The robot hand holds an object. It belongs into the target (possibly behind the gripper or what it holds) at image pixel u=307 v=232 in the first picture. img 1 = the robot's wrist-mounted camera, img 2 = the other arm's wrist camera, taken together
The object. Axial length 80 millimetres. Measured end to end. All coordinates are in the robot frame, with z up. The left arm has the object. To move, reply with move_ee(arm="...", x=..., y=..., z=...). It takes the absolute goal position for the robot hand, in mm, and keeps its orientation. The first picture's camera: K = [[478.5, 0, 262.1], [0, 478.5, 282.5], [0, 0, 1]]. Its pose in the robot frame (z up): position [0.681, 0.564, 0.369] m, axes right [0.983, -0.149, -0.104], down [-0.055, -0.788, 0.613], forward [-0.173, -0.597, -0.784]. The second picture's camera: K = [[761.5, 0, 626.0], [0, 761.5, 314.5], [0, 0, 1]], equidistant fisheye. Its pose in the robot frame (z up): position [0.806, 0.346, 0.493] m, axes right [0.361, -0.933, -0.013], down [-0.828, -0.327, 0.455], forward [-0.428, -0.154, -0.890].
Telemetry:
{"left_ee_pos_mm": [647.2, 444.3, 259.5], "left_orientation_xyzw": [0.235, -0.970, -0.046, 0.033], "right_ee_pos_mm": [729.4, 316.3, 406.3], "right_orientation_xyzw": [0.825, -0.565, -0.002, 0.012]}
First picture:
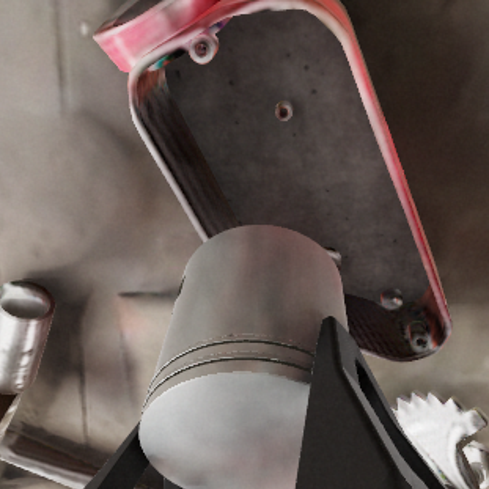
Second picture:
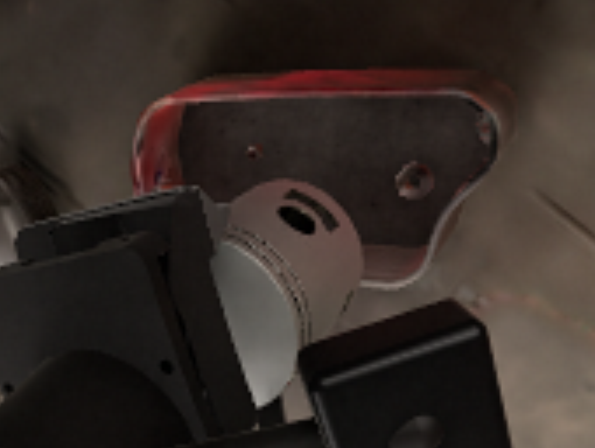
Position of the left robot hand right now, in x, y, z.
[647.2, 444.3, 259.5]

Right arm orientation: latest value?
[0.825, -0.565, -0.002, 0.012]

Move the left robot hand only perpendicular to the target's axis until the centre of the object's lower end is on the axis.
move_ee(arm="left", x=666.9, y=457.4, z=259.5)
